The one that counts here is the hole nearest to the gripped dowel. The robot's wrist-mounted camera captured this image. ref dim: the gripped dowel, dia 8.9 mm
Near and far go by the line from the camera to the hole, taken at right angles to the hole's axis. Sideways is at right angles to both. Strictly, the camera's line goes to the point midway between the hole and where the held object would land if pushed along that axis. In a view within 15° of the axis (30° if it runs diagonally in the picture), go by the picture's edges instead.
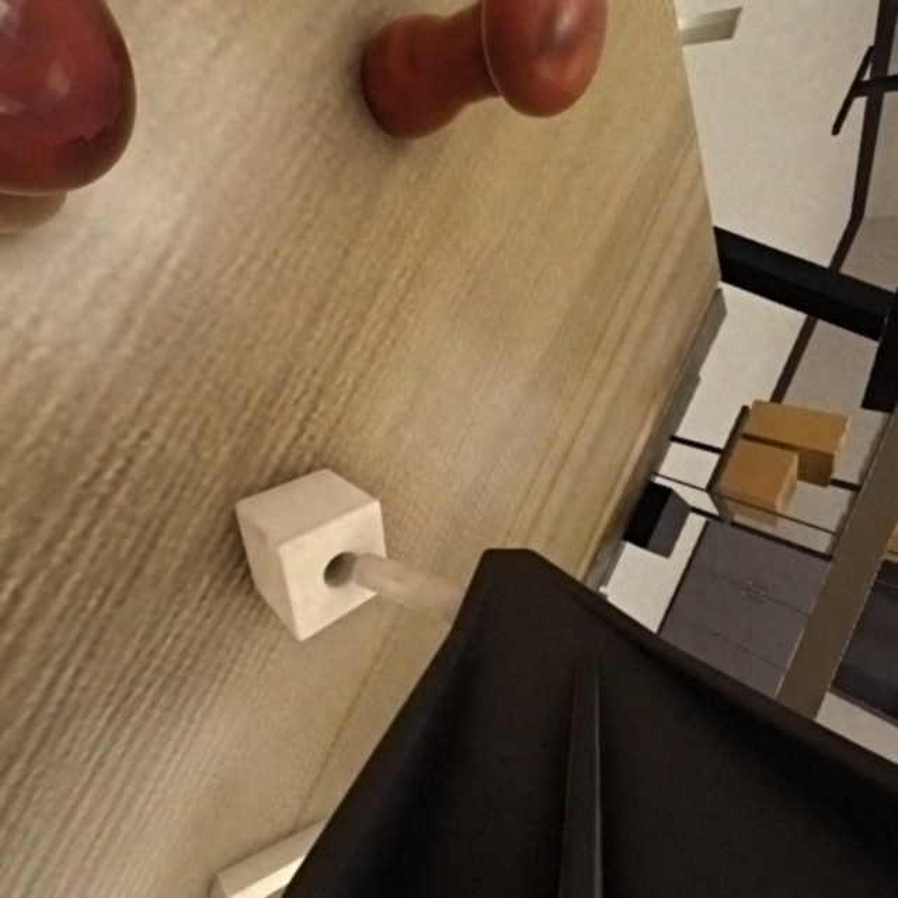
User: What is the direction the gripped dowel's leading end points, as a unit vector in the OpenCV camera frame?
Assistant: [-0.79, -0.10, 0.60]

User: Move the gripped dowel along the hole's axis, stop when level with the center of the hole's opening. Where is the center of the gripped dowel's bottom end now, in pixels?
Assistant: [361, 566]

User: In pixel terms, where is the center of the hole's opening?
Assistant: [342, 570]

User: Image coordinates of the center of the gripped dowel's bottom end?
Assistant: [364, 568]

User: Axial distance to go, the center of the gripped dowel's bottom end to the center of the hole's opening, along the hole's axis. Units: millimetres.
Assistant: 1.4 mm

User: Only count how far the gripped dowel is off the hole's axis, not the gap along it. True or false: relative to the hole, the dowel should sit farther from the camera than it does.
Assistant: False

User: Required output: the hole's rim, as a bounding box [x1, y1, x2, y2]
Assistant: [324, 552, 359, 589]

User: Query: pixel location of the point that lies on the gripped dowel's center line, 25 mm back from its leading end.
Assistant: [437, 596]

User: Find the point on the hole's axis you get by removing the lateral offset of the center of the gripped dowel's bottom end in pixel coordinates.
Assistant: [345, 573]

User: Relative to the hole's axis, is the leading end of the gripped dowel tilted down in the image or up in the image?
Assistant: down

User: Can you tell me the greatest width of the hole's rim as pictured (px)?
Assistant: 42 px

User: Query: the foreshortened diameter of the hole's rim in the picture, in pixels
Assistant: 28 px
